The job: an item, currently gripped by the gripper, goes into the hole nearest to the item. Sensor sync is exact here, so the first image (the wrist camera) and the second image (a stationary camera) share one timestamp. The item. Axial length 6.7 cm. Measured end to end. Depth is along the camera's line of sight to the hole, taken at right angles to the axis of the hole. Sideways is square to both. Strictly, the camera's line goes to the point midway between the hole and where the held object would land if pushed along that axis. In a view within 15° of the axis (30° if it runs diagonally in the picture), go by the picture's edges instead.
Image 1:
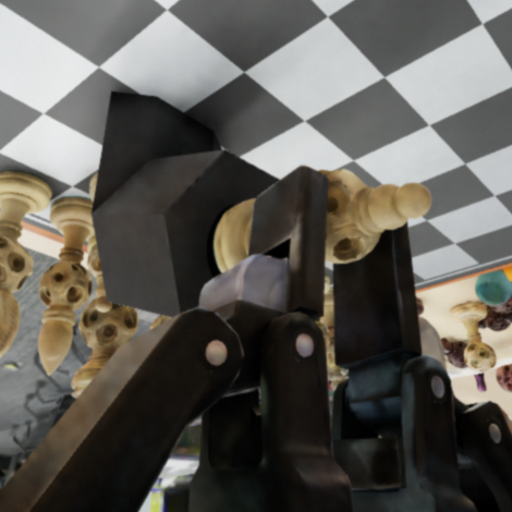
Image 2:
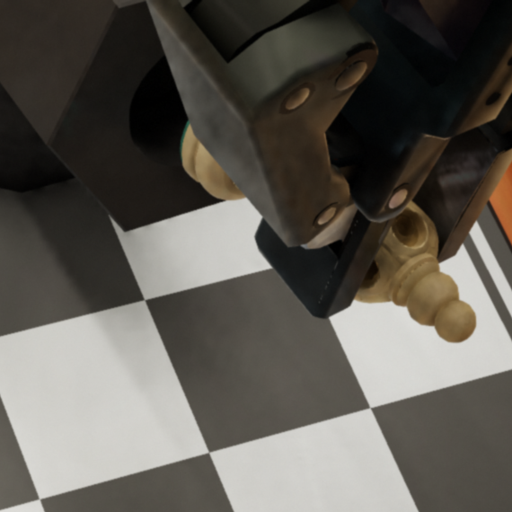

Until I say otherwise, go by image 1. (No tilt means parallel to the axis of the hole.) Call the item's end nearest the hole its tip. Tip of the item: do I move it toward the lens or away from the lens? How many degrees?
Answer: Toward the lens, 11°
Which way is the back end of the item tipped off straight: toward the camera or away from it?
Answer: The back end is tipped toward the camera.
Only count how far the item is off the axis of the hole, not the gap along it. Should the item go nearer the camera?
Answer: No
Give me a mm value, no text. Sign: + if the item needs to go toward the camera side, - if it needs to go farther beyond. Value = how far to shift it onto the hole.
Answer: -4
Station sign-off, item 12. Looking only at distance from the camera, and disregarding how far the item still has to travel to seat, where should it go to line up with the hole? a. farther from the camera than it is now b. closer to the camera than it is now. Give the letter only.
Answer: a
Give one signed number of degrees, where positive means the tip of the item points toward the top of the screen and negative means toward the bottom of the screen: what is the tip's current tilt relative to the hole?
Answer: -12
